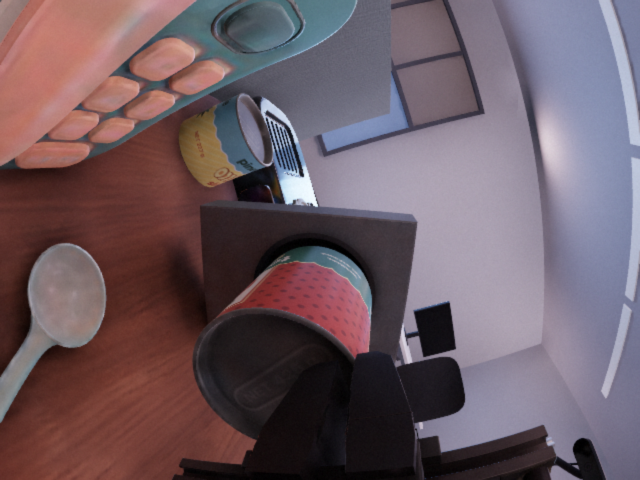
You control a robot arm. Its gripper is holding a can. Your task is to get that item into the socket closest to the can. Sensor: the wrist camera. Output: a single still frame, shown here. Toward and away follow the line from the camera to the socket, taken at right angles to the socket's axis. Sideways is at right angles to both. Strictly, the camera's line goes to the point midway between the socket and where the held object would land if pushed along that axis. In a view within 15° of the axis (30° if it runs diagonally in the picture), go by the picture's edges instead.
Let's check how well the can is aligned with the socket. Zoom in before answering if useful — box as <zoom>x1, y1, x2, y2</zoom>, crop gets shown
<zoom>200, 190, 440, 430</zoom>
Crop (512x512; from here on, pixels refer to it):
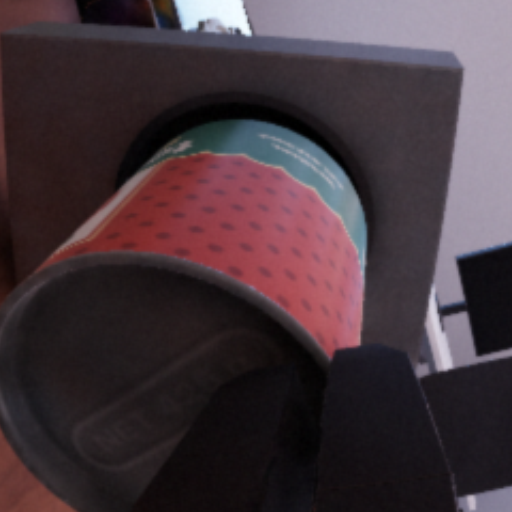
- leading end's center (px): (245, 235)
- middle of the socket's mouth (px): (239, 222)
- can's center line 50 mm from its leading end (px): (200, 332)
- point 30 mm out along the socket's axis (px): (216, 272)
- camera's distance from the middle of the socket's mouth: 19.1 cm
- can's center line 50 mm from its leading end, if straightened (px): (202, 336)
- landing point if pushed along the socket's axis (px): (248, 227)
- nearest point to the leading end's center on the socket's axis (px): (236, 229)

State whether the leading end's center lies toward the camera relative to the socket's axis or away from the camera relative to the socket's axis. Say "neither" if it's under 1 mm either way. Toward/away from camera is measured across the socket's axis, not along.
neither

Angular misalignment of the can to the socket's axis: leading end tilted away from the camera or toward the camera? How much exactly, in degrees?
away, 1 deg

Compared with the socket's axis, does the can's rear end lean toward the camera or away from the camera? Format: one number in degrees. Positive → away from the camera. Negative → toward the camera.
-1

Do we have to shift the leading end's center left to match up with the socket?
yes

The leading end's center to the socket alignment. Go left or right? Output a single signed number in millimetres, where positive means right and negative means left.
-3
